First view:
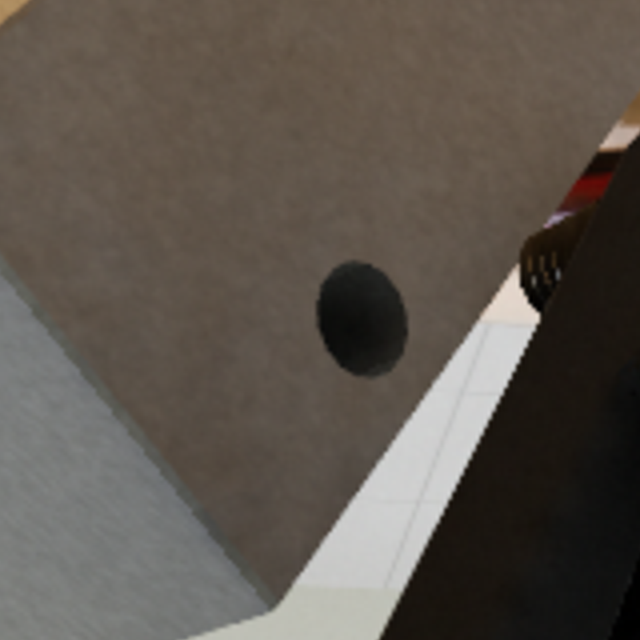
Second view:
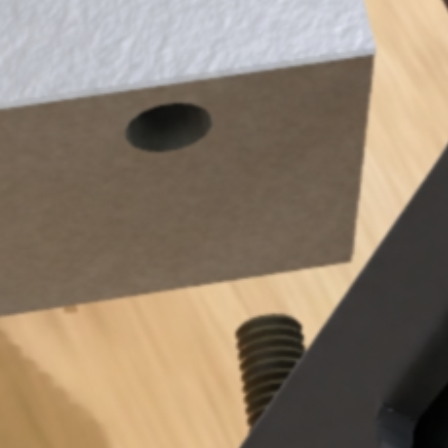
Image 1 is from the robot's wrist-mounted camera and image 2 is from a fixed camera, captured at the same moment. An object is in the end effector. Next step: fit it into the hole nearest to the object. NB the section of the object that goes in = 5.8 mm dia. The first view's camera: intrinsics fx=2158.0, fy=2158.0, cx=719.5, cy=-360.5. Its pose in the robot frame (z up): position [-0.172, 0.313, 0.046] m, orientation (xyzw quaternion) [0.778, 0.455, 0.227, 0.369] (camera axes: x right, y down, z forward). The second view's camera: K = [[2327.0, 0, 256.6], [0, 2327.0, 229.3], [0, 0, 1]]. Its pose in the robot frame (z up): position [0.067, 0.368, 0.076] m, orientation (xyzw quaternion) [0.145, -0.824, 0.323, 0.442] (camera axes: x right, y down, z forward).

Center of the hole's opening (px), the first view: [363, 319]
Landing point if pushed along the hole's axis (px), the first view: [327, 371]
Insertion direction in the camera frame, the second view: [-0.18, -0.86, 0.48]
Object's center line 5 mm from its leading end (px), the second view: [275, 380]
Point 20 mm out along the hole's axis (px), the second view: [207, 322]
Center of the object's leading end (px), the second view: [267, 326]
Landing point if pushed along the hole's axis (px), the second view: [223, 118]
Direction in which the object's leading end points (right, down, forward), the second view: [-0.13, -0.89, 0.44]
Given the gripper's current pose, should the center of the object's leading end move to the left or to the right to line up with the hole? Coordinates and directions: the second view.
Left
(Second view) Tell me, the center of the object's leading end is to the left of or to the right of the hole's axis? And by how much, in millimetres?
5.0 mm right
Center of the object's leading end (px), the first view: [549, 281]
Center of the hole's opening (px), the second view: [168, 127]
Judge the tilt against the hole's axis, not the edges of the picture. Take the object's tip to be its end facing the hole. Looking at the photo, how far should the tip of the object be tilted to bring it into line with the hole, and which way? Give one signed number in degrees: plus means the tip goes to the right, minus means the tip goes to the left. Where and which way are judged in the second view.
-3.5°
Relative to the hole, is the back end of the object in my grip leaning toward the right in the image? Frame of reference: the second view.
No
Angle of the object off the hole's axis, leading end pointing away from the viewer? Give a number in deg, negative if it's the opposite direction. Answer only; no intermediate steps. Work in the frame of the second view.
-2.9
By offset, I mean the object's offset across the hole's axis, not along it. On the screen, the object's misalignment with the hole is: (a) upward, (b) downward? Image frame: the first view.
(b) downward
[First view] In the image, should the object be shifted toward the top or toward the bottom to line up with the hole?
Toward the top
